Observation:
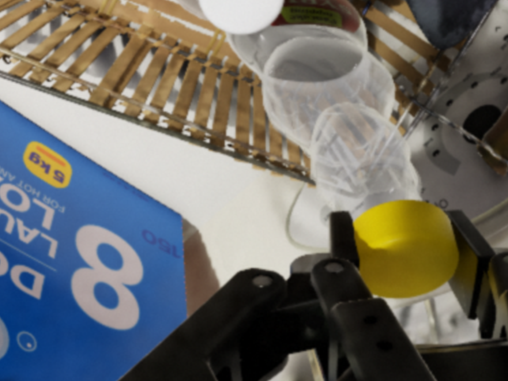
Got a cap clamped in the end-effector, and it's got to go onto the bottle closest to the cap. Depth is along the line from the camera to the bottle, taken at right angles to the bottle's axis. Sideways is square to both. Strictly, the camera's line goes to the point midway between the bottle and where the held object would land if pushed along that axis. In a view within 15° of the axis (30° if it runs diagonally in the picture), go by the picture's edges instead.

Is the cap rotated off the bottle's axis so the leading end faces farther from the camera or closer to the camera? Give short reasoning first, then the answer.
Leading end at (399, 234)
10 mm back along its center line: (403, 258)
If it were straight, that would be at (410, 255)
The difference has a component of 0.7 px farther from the camera
At about 1.95 px/mm, that's 0.7 / 1.95 = 0.4 mm
Its rear end leans asin(0.4 / 10) = 2° that way, so its leading end points closer to the camera
Final answer: Closer

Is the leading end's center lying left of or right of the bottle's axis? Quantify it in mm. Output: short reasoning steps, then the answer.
Leading end at (399, 234), bottle at (382, 220)
Gap along the axis ≈ 9.1 mm
Pushed straight on, it lands at (390, 217)
Its miss has a component of 8.6 px right
Scale that way ≈ 2.89 px/mm
Offset = 8.6 / 2.89 = 3.0 mm
Final answer: 3.0 mm right

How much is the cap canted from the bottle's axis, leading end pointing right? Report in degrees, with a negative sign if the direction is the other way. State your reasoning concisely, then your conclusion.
Leading end at (399, 234)
10 mm back along its center line: (403, 258)
If it were straight, that would be at (410, 255)
The difference has a component of 7.0 px left
At about 3.13 px/mm, that's 7.0 / 3.13 = 2.2 mm
Its rear end leans asin(2.2 / 10) = 13° that way, so its leading end points right
Final answer: 13

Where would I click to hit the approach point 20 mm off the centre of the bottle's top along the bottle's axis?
(402, 260)

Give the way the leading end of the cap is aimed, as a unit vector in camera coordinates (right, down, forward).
[0.01, -0.66, 0.75]

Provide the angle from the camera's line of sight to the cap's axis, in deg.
51
